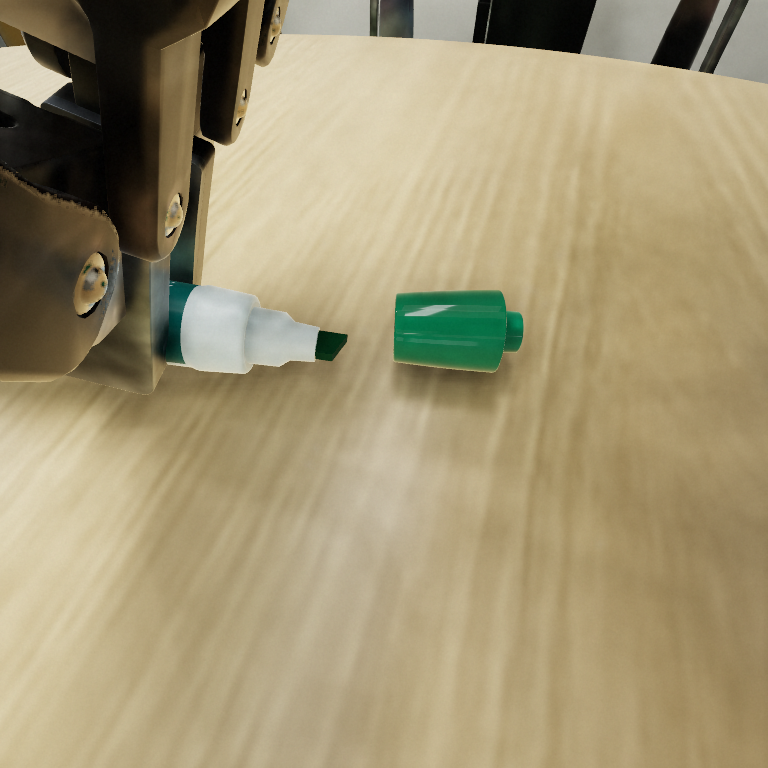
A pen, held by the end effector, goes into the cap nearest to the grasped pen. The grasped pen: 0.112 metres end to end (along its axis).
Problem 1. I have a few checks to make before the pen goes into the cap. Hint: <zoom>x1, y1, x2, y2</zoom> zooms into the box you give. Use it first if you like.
<zoom>180, 260, 410, 490</zoom>
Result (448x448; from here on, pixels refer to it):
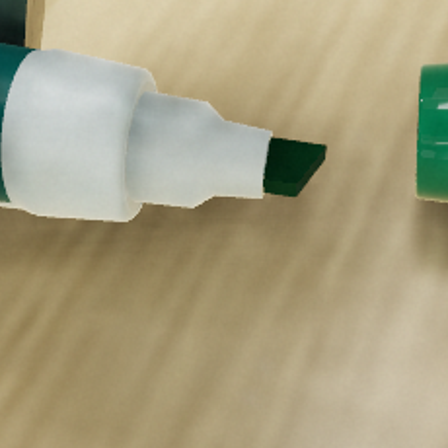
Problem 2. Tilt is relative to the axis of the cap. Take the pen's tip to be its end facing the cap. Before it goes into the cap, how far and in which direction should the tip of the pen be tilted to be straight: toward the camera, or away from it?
5° toward the camera
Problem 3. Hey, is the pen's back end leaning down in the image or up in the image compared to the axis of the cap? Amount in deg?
6 degrees up
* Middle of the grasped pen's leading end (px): (324, 164)
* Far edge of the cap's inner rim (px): (417, 133)
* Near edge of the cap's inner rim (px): (417, 130)
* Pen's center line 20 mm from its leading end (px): (134, 136)
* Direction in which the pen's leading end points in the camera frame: [0.99, 0.14, 0.09]
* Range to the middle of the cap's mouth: 9.9 cm
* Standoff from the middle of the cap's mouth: 10 mm
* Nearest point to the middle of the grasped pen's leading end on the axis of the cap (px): (333, 128)
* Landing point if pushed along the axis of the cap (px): (416, 168)
